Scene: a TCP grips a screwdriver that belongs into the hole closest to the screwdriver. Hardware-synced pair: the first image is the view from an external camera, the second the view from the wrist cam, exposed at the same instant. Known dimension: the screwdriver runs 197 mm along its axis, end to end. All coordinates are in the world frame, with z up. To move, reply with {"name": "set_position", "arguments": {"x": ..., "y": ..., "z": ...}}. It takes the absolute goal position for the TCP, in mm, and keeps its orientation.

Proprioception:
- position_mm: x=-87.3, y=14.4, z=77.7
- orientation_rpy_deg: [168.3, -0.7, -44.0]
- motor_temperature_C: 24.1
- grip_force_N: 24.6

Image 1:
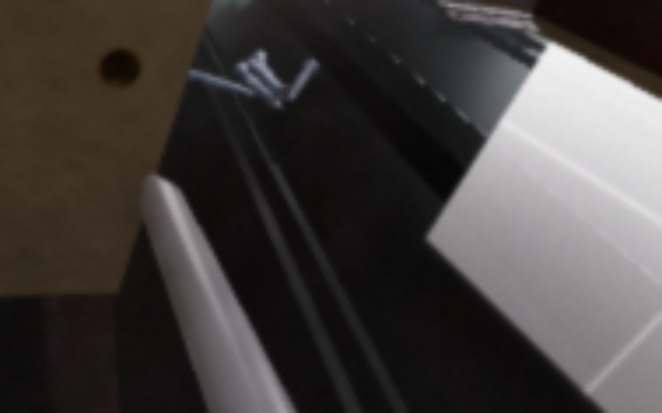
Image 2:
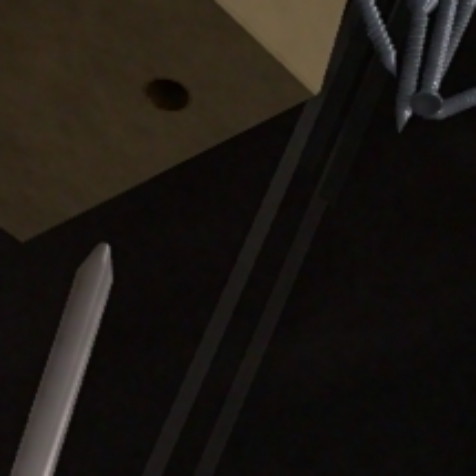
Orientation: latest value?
[168.3, -0.7, -44.0]
